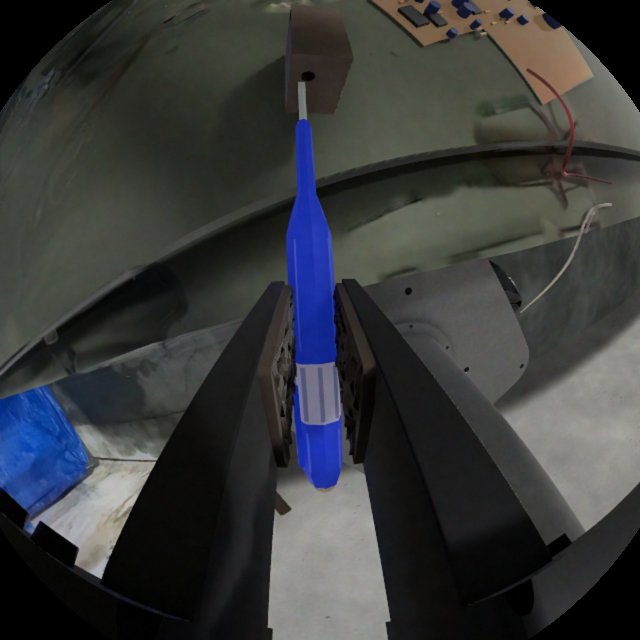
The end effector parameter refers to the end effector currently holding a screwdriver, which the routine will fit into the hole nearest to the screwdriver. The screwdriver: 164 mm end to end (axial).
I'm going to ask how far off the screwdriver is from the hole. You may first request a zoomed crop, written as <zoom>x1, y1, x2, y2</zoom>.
<zoom>280, 30, 380, 130</zoom>
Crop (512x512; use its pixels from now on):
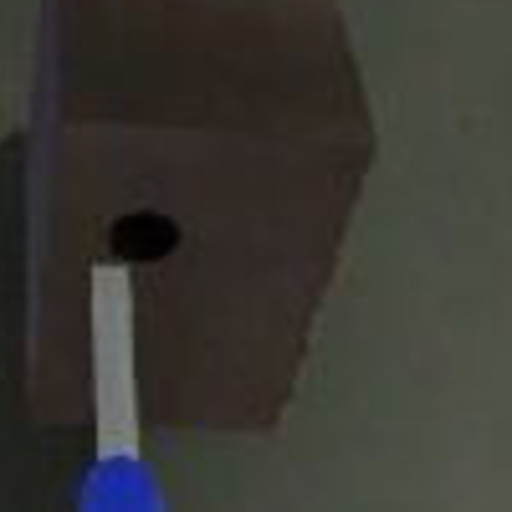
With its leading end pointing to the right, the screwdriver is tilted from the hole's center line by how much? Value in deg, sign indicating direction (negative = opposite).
0
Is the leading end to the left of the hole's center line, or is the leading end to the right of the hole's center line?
left
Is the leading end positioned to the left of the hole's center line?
yes
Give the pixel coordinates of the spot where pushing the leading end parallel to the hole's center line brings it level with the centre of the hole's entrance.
(107, 223)
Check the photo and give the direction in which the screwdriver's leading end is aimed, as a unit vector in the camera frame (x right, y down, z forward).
[-0.06, -1.00, -0.01]
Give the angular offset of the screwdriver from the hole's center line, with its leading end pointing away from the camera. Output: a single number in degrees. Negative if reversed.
1
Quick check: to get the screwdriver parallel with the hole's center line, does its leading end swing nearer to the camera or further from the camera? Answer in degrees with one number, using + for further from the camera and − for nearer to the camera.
-1
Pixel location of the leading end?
(109, 266)
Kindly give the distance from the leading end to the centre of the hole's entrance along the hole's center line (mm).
6.8
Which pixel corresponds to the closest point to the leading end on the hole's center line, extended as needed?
(145, 280)
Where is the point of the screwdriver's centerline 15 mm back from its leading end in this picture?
(114, 372)
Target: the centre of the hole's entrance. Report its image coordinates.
(142, 237)
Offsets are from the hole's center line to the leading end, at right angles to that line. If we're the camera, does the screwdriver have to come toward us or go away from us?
away from us
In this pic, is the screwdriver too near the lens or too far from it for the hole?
Too near
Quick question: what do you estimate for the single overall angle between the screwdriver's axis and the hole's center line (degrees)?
1
